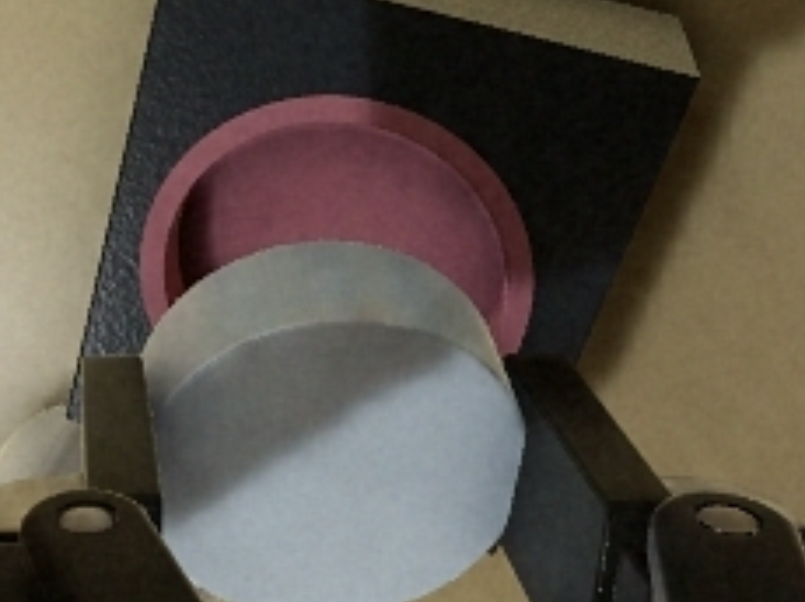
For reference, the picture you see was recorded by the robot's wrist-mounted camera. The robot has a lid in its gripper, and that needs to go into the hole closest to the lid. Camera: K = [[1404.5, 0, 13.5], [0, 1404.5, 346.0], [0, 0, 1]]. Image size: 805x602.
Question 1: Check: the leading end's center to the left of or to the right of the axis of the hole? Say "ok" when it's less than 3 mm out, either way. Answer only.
ok
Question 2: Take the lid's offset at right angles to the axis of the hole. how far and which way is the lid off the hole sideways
2.1 mm right
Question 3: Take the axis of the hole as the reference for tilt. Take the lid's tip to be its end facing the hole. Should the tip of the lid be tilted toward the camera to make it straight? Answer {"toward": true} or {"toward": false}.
{"toward": false}
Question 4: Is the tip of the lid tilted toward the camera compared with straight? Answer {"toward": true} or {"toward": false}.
{"toward": true}
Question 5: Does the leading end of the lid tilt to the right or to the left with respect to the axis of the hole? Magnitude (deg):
15.8° left
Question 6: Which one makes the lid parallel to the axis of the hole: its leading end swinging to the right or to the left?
right
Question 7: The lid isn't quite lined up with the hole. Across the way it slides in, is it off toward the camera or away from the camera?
toward
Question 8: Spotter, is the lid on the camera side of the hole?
Yes
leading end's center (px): (312, 395)
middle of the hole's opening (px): (328, 283)
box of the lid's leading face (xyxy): [133, 240, 497, 530]
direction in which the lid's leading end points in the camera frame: [0.05, -0.56, 0.83]
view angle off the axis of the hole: 24.7°
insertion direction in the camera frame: [0.31, -0.44, 0.84]
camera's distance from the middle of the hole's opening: 21.5 cm
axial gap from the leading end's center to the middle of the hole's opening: 40.9 mm
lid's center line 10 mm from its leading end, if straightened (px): (301, 435)
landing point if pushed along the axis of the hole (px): (348, 265)
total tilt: 16.4°
